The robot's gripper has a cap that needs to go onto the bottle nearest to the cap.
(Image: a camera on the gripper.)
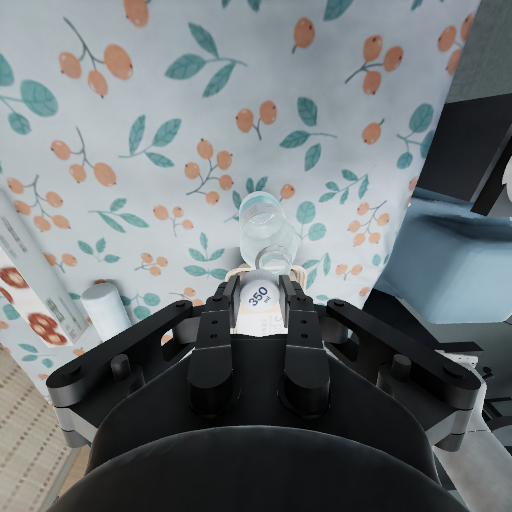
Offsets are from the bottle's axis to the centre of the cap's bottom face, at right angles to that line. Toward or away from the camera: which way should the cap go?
Toward the camera
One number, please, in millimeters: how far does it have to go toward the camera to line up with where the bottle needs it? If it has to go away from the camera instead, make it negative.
+3.2 mm
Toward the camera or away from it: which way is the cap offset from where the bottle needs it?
Away
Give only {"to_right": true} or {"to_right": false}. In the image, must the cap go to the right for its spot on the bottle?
{"to_right": true}
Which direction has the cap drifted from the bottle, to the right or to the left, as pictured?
It has drifted to the left.
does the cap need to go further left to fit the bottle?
no
